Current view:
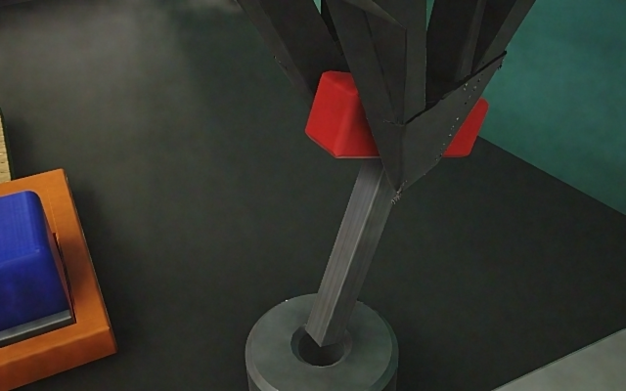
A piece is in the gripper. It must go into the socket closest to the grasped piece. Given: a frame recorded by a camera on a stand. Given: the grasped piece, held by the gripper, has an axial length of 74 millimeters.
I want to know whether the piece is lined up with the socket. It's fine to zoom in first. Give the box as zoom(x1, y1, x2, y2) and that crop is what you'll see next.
zoom(230, 221, 400, 391)
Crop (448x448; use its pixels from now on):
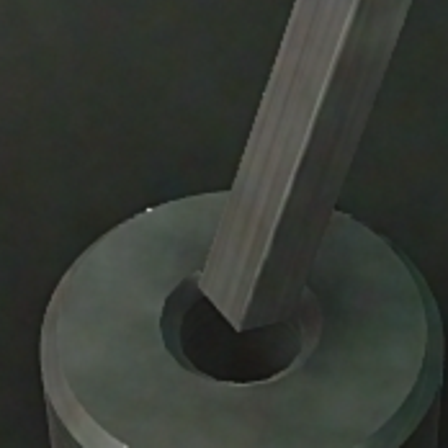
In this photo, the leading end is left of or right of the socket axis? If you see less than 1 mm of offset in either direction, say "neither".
neither
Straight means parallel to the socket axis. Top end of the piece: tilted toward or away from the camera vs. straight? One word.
away
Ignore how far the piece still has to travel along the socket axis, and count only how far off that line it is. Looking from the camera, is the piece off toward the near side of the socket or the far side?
Near side
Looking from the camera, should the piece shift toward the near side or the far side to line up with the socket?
Far side
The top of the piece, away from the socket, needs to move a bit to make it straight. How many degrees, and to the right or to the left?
17° to the left
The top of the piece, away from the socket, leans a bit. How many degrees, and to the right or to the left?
17° to the right
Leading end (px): x=244, y=304
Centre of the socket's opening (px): x=241, y=320
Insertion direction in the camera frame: [0.02, 0.81, 0.58]
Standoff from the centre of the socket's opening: 5 mm
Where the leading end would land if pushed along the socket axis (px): x=244, y=337
